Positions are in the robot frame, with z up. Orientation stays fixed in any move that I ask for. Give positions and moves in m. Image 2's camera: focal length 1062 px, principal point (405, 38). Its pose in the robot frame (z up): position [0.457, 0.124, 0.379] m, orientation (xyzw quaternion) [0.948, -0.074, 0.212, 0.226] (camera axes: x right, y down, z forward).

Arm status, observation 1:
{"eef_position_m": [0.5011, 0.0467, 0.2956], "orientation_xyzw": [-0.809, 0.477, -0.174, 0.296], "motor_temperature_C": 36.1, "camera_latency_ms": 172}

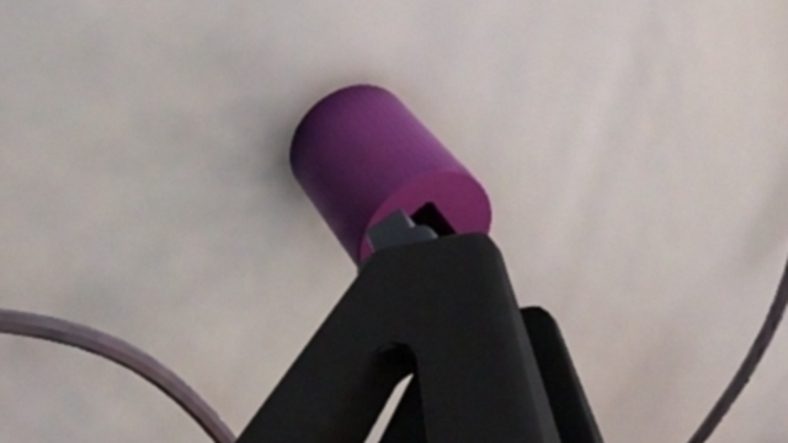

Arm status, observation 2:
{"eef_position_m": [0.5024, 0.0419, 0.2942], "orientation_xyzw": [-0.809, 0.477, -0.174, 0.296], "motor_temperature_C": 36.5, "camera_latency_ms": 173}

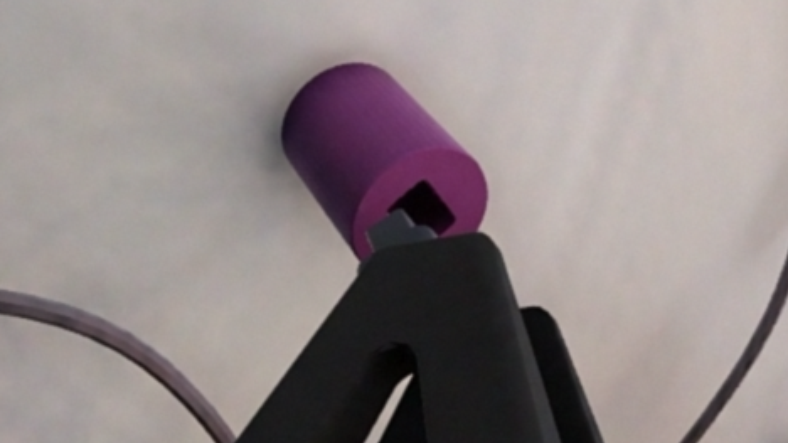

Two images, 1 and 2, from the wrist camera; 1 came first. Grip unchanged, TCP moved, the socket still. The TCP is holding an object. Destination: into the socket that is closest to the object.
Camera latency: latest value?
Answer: 173 ms
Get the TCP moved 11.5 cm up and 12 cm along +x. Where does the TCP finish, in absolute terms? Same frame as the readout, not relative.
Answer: [0.6224, 0.0419, 0.4092]
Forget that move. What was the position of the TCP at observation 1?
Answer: [0.5011, 0.0467, 0.2956]
